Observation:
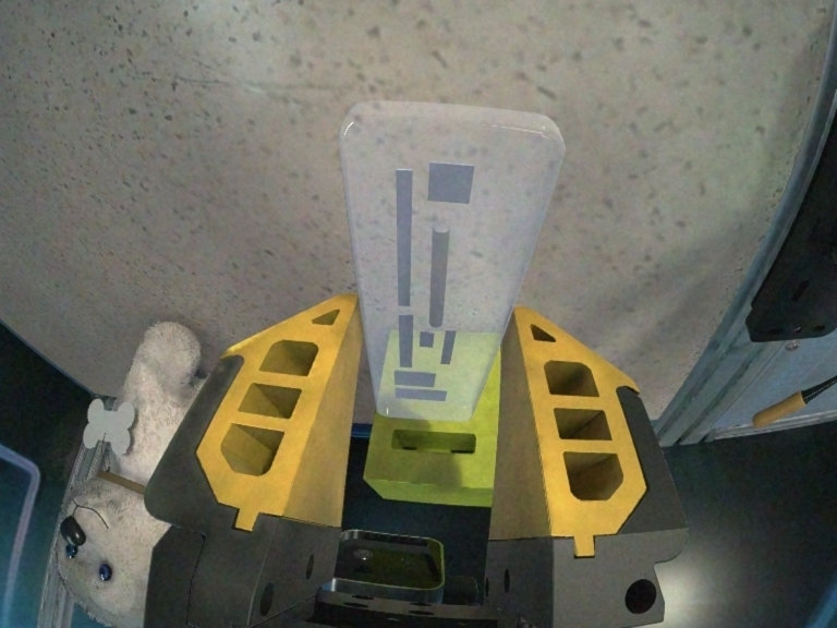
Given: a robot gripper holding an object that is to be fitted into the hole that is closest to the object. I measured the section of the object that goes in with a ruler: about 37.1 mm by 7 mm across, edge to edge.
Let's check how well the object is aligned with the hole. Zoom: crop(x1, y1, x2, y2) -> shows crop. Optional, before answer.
crop(190, 50, 630, 490)
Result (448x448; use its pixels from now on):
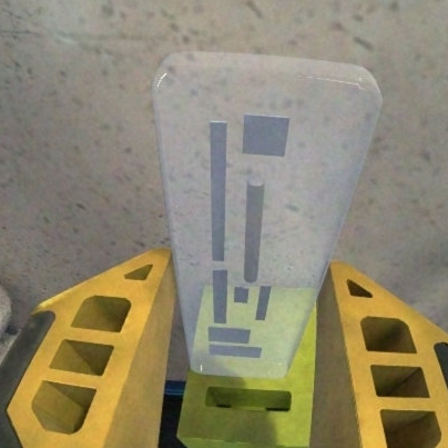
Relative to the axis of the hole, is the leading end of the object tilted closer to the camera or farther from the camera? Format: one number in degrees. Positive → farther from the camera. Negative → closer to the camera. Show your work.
If it were straight, the object would be seen about 24° from end-on
It's seen about 21° from end-on
Its back end leans 24 - 21 = 3° closer to the camera, so its leading end points farther from the camera
Answer: 3
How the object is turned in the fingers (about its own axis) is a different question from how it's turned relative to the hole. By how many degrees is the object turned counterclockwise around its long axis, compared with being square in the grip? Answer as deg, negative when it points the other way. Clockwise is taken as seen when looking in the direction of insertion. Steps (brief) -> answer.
Across its leading end, its midline runs from x=195, y=366 to x=282, y=372
Square in the fingers, that would run from x=195, y=365 to x=282, y=373
So it's rolled about 2° counterclockwise
Answer: 2
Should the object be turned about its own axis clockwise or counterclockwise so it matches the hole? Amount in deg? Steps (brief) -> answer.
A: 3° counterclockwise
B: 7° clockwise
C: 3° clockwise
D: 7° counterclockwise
Across its leading end, its midline runs from x=195, y=366 to x=282, y=372
Matched to the hole, that would run from x=195, y=364 to x=282, y=374
So it's rolled about 3° counterclockwise
Answer: C
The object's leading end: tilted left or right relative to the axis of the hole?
left
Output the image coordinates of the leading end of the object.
x=239, y=369
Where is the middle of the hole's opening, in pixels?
x=248, y=399
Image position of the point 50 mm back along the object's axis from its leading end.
x=245, y=306
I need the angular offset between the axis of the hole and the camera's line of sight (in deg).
19°
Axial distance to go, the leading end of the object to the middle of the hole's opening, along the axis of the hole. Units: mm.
36.7 mm
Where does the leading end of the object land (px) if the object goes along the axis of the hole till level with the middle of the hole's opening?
x=247, y=399
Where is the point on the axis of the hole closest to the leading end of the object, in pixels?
x=239, y=369
